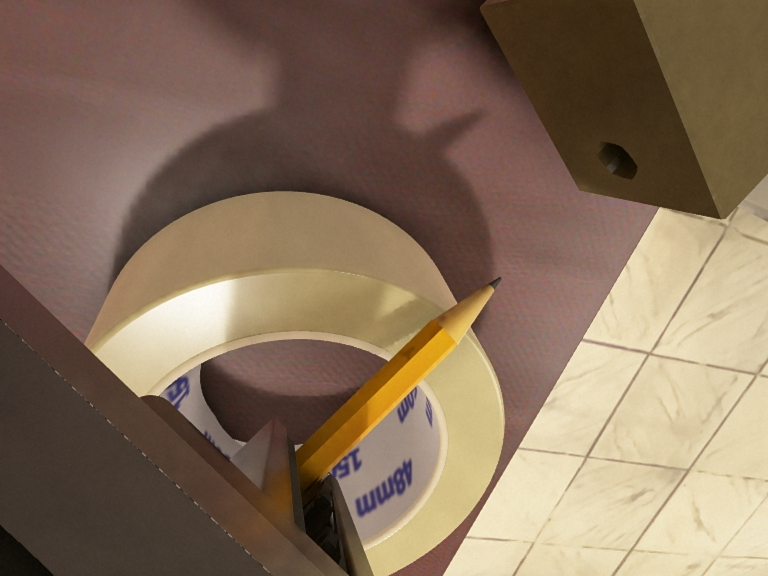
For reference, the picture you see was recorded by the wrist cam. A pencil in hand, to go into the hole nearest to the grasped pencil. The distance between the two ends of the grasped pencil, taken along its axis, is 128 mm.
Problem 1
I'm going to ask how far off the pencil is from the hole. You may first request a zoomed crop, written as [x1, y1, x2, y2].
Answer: [410, 100, 730, 420]
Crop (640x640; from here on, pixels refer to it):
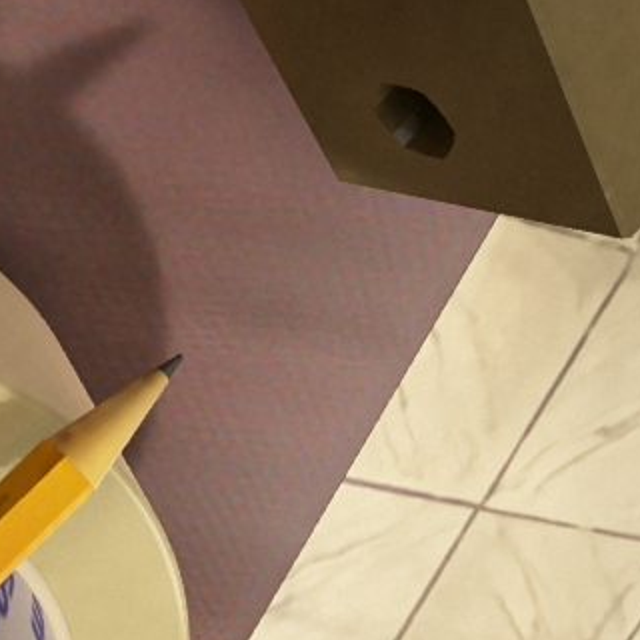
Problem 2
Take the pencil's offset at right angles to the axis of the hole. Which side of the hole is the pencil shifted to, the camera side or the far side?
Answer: The far side, 4.1 mm.
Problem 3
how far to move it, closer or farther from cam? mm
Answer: closer, 4.1 mm
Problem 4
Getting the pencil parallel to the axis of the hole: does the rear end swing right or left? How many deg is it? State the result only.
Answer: Right, 1°
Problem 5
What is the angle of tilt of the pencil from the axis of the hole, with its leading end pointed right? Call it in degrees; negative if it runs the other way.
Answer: 1
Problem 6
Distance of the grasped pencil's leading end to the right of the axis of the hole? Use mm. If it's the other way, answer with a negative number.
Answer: -0.1
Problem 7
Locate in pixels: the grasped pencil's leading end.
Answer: (181, 355)
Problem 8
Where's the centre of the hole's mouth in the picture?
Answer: (412, 121)
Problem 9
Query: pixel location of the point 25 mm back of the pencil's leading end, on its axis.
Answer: (14, 518)
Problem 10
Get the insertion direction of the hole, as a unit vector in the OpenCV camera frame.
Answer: [0.71, -0.70, 0.10]
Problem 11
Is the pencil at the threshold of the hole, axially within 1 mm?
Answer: No
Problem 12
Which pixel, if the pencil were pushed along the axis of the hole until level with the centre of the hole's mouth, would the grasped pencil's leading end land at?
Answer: (398, 134)
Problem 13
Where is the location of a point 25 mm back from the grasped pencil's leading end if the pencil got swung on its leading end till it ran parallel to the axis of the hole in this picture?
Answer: (18, 522)
